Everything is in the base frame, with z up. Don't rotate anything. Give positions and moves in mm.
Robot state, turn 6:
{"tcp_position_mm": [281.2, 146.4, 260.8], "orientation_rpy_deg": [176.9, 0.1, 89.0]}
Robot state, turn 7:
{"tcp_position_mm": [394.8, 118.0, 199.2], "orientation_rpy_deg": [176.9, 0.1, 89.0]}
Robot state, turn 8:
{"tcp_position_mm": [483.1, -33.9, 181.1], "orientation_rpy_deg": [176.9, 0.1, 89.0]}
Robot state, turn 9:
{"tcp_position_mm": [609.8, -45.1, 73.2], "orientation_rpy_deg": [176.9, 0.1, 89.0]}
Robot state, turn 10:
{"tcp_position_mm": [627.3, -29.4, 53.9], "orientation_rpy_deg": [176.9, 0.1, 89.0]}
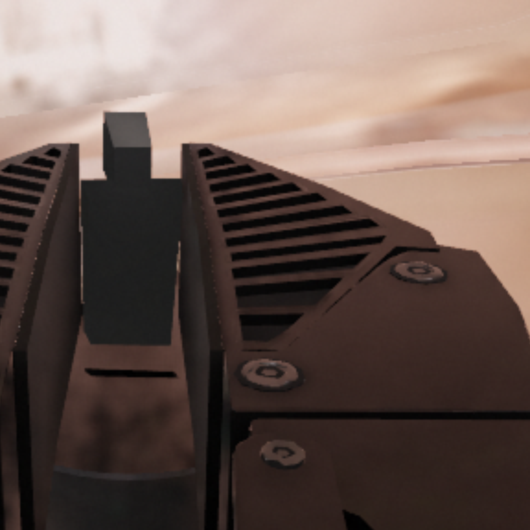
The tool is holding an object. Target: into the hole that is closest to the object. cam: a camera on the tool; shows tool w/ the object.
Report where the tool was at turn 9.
[609.8, -45.1, 73.2]

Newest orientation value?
[176.9, 0.1, 89.0]

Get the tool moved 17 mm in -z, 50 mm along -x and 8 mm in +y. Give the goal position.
[577.3, -21.4, 36.9]
